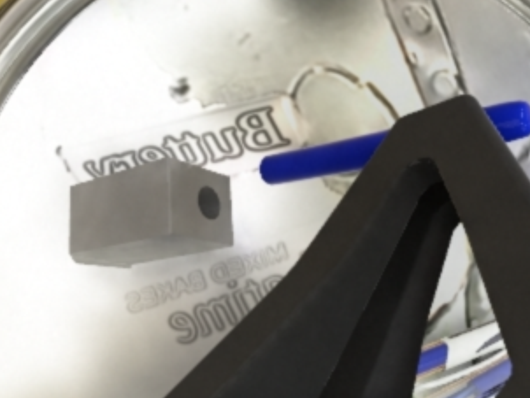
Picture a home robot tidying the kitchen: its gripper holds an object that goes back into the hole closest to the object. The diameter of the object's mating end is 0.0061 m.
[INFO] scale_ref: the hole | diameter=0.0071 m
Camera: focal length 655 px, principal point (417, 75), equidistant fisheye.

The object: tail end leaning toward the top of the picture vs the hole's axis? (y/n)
No
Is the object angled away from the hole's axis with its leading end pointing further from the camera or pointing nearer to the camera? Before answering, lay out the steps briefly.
If it were straight, the object would be seen about 56° from end-on
It's seen about 47° from end-on
Its tail end leans 56 - 47 = 9° nearer to the camera, so its leading end points further from the camera
=> Further
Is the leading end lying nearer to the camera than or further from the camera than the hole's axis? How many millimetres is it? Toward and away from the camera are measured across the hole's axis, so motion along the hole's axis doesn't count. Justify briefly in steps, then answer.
Leading end at (269, 170), hole at (209, 203)
Gap along the axis ≈ 14.6 mm
Pushed straight in, it lands at (214, 184)
Its miss has a component of 10.1 px further from the camera
Scale that way ≈ 2.95 px/mm
Offset = 10.1 / 2.95 = 3.4 mm
=> Further, 3.4 mm
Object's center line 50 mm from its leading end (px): (496, 124)
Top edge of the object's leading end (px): (265, 155)
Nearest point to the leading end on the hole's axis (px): (264, 189)
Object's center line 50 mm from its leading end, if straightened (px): (507, 105)
